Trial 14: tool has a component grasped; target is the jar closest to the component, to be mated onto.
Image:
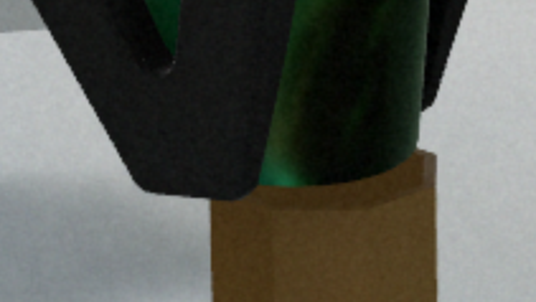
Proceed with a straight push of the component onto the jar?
No. Swing the component's top 6° to the left and 4° away from the viewer, pivoting on its leading end. Shift the component 5 mm to the right and 3 mm away from the viewer. Then push it straight on.
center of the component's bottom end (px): (275, 128)
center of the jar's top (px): (322, 169)
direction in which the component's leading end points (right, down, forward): [-0.08, 0.92, 0.39]
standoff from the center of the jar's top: 6 mm
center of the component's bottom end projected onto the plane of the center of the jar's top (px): (276, 180)
